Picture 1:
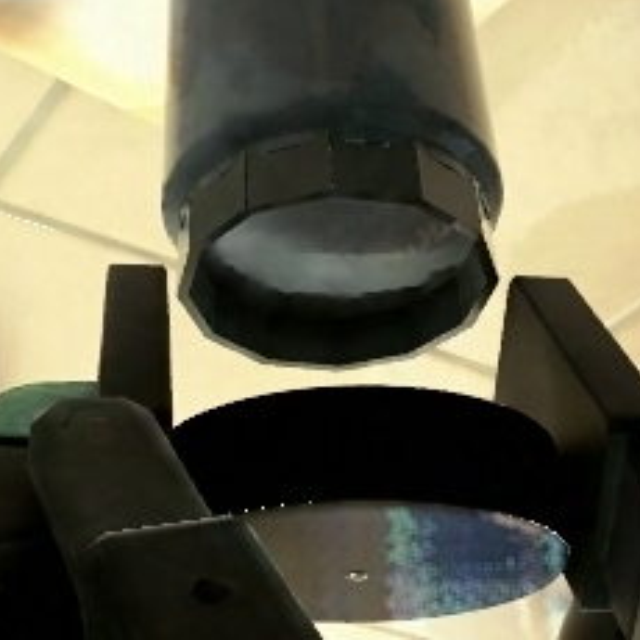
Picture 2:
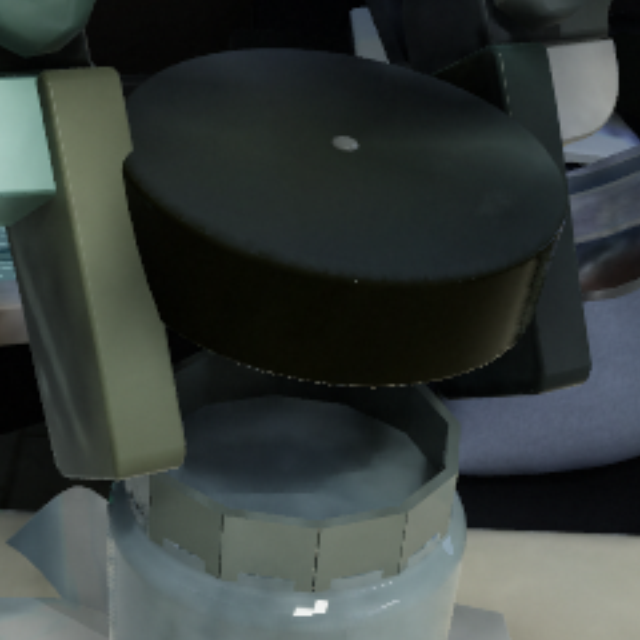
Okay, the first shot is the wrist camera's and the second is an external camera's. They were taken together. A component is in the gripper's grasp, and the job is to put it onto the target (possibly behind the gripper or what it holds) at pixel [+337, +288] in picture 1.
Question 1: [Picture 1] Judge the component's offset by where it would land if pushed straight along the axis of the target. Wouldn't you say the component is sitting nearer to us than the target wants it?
No

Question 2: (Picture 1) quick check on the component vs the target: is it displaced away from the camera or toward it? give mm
away from the camera, 1.9 mm

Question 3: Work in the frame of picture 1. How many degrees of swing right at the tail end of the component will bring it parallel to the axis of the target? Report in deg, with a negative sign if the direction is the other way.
1

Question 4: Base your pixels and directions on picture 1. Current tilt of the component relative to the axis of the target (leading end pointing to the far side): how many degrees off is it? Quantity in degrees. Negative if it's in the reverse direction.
-8
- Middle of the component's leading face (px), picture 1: (350,461)
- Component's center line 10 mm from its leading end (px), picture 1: (355,552)
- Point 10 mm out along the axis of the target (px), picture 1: (342,360)
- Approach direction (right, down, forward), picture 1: [0.02, -0.76, 0.65]
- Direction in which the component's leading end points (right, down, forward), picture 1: [0.02, -0.84, 0.54]
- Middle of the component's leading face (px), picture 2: (324,254)
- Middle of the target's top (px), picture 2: (296,423)
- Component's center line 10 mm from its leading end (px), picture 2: (340,166)
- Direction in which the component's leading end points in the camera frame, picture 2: [-0.15, 0.73, 0.66]
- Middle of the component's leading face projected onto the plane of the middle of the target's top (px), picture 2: (307,431)
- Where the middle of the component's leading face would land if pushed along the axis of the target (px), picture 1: (338,297)

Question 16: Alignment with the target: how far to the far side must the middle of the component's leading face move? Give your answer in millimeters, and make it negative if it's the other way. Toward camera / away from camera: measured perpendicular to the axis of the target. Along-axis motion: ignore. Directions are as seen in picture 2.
1.4

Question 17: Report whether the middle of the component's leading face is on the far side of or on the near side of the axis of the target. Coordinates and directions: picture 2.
Near side

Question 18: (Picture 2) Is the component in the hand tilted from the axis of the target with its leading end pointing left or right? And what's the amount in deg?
Left, 5°

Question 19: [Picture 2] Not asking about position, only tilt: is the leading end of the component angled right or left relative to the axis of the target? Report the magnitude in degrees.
Left, 5°
